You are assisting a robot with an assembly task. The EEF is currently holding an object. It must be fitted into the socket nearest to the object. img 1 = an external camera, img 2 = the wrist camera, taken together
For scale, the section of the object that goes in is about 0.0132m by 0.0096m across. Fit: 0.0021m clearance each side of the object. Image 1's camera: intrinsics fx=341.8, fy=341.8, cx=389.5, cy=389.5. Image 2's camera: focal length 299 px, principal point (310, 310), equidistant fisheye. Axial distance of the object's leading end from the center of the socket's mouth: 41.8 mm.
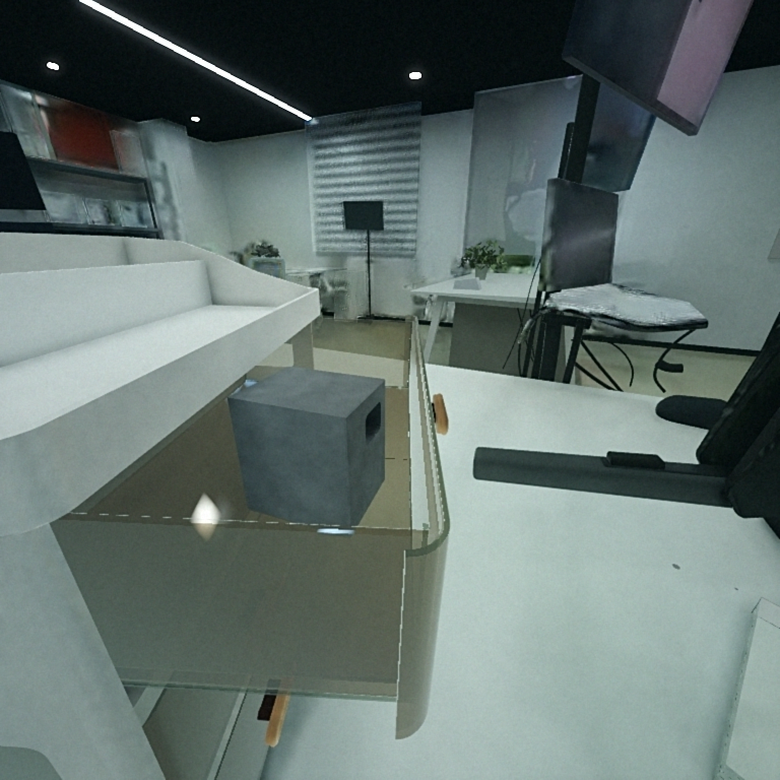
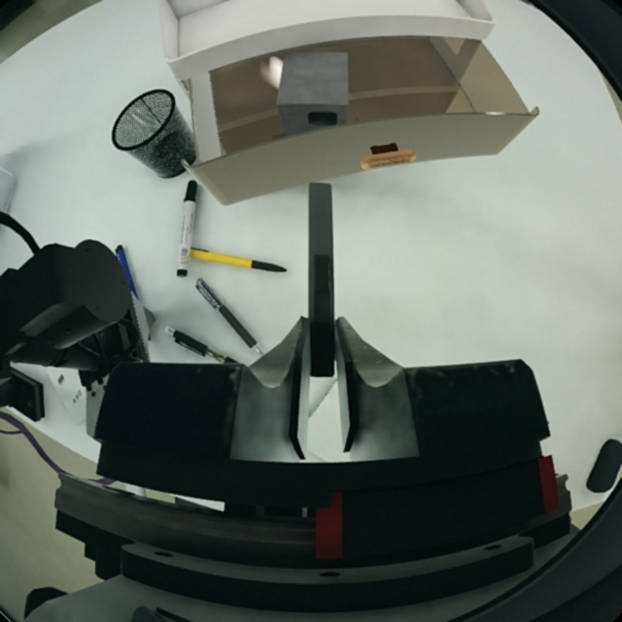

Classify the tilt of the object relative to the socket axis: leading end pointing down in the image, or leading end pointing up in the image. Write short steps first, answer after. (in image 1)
Leading end at (473, 462)
50 mm back along its center line: (620, 476)
If it were straight, that would be at (620, 490)
The difference has a component of 14.1 px up in the image
At about 2.92 px/mm, that's 14.1 / 2.92 = 4.8 mm
Its tail end leans asin(4.8 / 50) = 6° that way, so its leading end points down in the image
Final answer: Down
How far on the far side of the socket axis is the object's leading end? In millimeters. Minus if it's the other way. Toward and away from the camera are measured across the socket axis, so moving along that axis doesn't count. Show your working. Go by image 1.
Image 1: leading end at (473, 462), socket at (373, 423)
Image 2: leading end at (319, 185), socket at (322, 119)
Let g be the gap along the axis, d the offset away from image 1's camera, and s the offset downward in image 1
s ≈ 8.3 mm
In image 1 it looks 41.0 mm out along the axis: 0.94 g + 0.33 d - 0.01 s = 41.0
In image 2 it looks 0.2 mm across the axis (right is positive): 0.88 d - 0.48 s = 0.2
Solving: g = 42.0 mm, d = 4.8 mm
Final answer: 4.8
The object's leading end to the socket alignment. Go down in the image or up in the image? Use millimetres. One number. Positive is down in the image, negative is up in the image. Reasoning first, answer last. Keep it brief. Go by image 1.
Leading end at (473, 462), socket at (373, 423)
Gap along the axis ≈ 41.8 mm
Pushed straight in, it lands at (373, 443)
Its miss has a component of 19.7 px down in the image
Scale that way ≈ 2.39 px/mm
Offset = 19.7 / 2.39 = 8.2 mm
Final answer: -8.2
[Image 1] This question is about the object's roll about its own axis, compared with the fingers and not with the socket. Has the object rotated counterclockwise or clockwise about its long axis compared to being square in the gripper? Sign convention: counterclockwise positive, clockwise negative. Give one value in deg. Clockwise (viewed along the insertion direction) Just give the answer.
-5
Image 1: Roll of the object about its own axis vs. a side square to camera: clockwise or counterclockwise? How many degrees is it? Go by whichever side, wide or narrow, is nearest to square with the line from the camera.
26° counterclockwise
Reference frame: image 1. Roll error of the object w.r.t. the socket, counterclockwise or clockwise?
Clockwise
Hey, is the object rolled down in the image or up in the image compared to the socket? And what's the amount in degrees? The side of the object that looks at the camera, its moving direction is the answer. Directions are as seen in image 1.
7° up
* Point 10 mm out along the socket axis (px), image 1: (396, 427)
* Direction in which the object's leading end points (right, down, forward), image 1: [-0.96, -0.04, 0.28]
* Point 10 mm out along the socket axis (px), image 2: (321, 131)
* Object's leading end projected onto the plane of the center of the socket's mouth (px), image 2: (322, 128)
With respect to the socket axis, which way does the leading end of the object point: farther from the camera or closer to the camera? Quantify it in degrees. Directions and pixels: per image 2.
5° farther
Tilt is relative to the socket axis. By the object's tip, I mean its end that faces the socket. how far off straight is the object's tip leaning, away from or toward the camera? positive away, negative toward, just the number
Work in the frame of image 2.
+5°
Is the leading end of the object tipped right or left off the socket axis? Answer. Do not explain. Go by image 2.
Left
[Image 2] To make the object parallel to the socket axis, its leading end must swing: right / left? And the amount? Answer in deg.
3° right
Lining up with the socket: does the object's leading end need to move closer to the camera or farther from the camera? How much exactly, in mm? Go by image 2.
9.5 mm closer
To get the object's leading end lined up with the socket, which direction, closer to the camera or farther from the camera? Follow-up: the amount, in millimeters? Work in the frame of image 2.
9.5 mm closer
